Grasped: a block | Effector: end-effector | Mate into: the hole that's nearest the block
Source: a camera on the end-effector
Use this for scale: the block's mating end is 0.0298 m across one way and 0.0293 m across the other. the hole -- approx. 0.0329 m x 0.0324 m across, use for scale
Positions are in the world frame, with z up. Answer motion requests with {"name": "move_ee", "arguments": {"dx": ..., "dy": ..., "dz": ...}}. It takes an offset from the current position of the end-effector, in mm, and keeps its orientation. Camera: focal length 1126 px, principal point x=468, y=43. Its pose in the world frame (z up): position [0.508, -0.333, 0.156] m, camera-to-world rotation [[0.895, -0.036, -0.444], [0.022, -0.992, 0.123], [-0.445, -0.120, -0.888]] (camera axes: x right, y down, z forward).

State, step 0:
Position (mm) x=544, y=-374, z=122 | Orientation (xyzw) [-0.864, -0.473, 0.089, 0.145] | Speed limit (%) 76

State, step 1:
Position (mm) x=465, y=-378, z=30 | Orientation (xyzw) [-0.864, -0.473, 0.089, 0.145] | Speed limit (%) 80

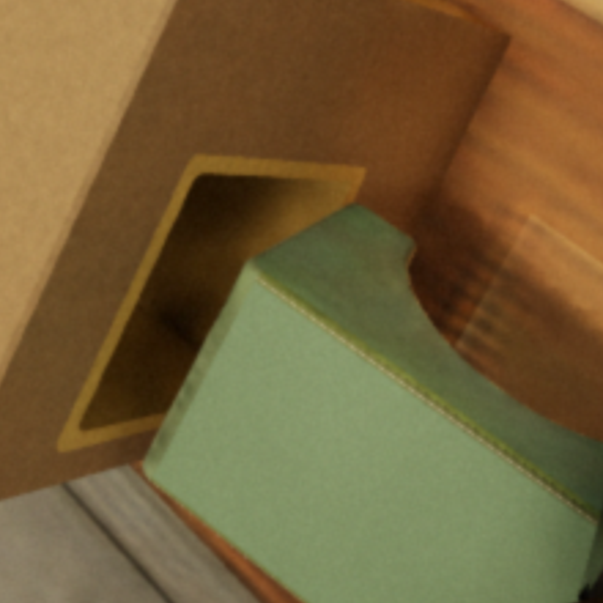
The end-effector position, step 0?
x=544, y=-374, z=122
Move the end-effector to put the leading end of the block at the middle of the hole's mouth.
{"name": "move_ee", "arguments": {"dx": -4, "dy": 3, "dz": 0}}
